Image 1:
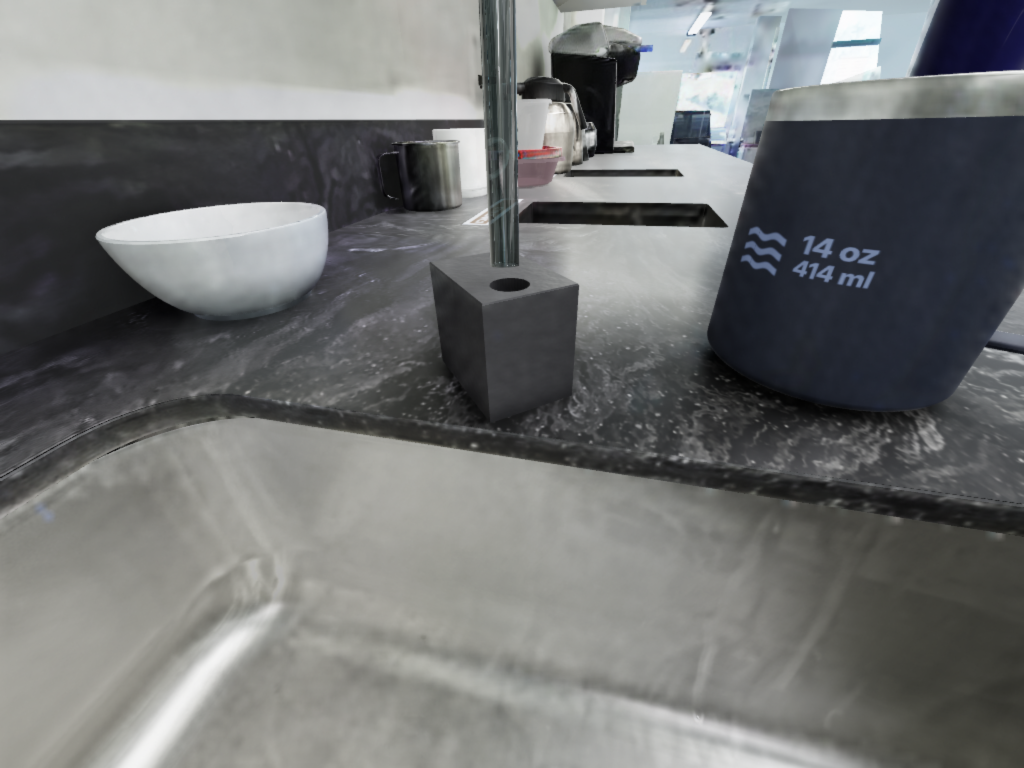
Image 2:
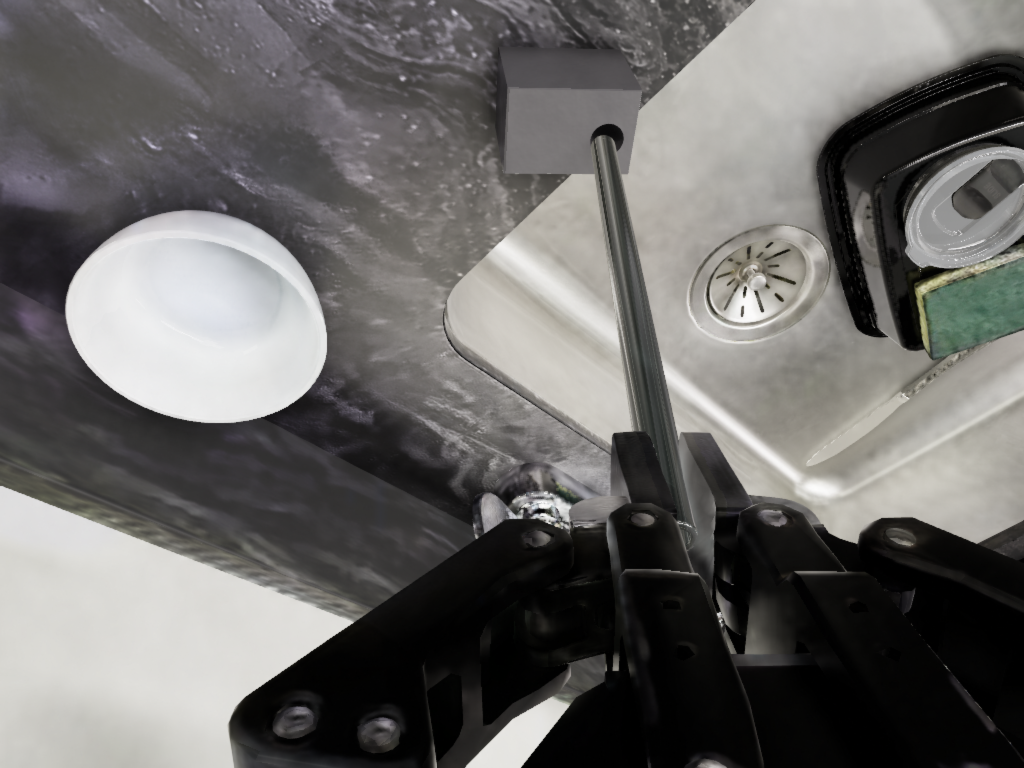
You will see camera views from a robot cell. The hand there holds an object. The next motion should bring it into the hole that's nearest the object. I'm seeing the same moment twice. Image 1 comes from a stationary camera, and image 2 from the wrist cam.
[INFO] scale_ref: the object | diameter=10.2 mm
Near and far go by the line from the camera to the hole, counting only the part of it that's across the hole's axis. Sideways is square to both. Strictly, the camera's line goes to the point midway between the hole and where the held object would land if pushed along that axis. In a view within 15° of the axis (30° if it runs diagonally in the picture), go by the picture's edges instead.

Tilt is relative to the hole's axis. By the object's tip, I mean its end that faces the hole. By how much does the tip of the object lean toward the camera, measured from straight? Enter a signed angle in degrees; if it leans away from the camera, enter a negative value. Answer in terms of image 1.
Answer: 7.7°
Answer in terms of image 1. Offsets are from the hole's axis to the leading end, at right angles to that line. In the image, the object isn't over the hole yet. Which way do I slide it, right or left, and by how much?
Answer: Right, 1.4 mm
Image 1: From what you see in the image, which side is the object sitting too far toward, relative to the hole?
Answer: The left
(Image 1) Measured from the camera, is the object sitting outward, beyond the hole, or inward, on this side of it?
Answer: Outward
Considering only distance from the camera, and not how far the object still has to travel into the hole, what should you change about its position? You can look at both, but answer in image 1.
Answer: Move it closer to the camera
